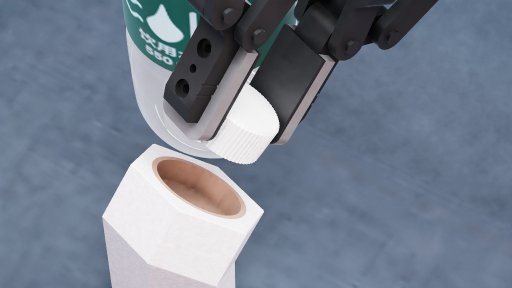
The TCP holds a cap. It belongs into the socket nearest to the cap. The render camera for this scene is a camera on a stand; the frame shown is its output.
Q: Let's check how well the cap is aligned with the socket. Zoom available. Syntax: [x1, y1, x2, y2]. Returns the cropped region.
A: [90, 48, 330, 288]
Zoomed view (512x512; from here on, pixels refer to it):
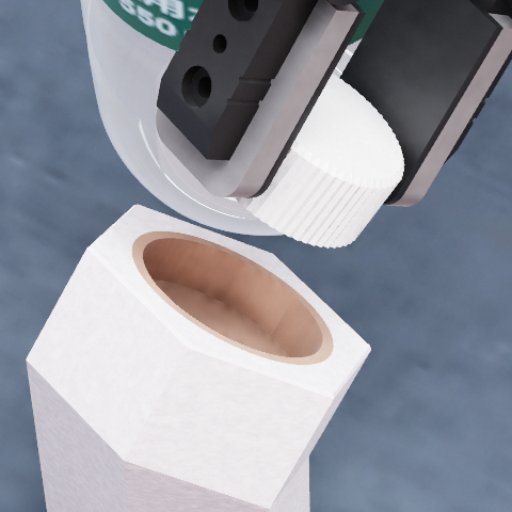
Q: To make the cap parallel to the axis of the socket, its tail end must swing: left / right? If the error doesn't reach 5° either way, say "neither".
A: left
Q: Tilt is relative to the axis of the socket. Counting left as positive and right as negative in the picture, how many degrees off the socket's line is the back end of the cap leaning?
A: -7°
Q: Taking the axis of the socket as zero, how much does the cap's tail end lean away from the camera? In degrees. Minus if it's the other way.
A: -7
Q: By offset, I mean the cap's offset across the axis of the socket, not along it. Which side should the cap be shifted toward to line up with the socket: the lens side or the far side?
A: the far side
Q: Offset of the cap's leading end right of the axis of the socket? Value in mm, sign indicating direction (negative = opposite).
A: -3
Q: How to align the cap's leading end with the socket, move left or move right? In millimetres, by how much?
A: right, 3 mm
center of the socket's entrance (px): [233, 297]
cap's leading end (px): [279, 179]
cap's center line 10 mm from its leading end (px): [314, 134]
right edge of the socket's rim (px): [321, 346]
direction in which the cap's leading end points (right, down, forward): [-0.55, 0.70, 0.44]
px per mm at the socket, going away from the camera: 2.3
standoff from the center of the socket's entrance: 23 mm
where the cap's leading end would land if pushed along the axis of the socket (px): [212, 297]
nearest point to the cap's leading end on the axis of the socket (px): [300, 179]
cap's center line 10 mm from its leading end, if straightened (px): [308, 127]
